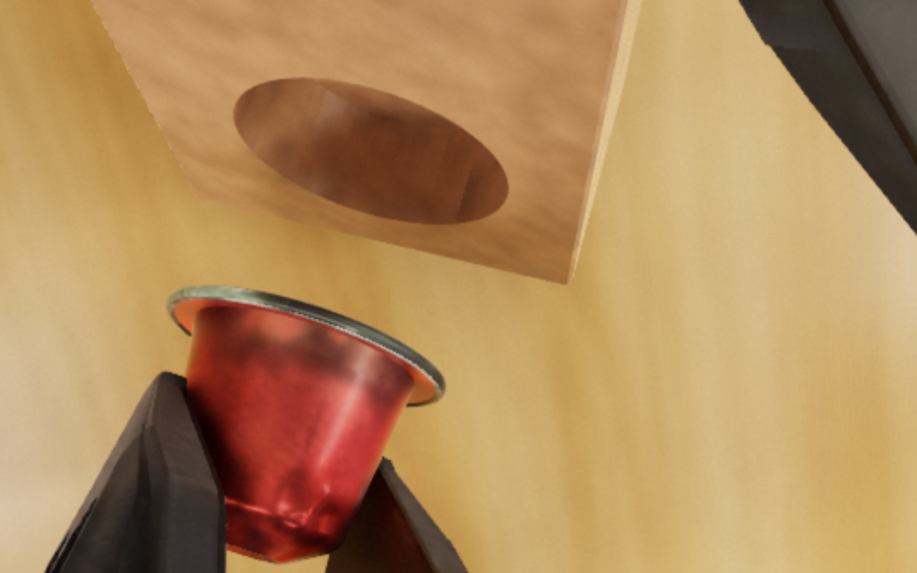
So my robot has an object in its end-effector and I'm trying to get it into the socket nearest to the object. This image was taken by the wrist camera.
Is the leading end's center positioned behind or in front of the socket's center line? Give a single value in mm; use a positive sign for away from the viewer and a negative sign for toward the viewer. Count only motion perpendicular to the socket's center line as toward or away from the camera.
-4.1

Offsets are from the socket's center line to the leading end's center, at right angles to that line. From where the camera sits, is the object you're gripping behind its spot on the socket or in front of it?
In front

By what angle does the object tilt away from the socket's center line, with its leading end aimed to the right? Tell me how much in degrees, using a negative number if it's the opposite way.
0

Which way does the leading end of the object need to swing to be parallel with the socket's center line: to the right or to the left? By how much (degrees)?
0°
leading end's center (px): [308, 344]
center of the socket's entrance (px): [369, 158]
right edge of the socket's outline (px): [504, 202]
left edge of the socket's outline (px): [233, 113]
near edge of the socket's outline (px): [390, 93]
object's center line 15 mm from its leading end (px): [271, 454]
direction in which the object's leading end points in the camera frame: [0.29, -0.93, 0.22]
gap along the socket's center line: 28.7 mm
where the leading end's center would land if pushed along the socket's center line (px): [371, 145]
